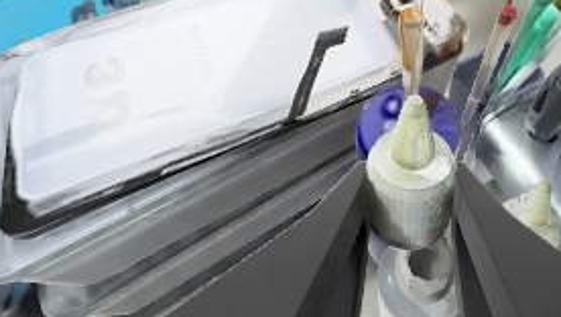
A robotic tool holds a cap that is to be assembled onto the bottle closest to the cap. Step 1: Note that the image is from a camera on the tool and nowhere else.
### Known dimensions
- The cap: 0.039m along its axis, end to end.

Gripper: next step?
Swing the cap's upper end 19° toward the bottom of the picture, pivoting on its lower end. Move the cap 6.6 mm right and 2.1 mm toward the bottom of the picture. Then guide it straight on.

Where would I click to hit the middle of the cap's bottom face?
(408,211)

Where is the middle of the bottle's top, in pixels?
(427,256)

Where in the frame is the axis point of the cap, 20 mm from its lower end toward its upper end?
(410,159)

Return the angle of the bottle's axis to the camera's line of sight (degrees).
14

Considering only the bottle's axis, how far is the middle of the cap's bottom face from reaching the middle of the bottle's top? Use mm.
Unclear from nearly end-on: probably 29 to 46 mm. A look from the side would help.

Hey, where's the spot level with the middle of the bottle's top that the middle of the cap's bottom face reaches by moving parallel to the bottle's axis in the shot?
(407,250)

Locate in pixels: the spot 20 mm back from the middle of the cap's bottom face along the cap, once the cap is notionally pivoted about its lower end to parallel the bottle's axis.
(409,183)
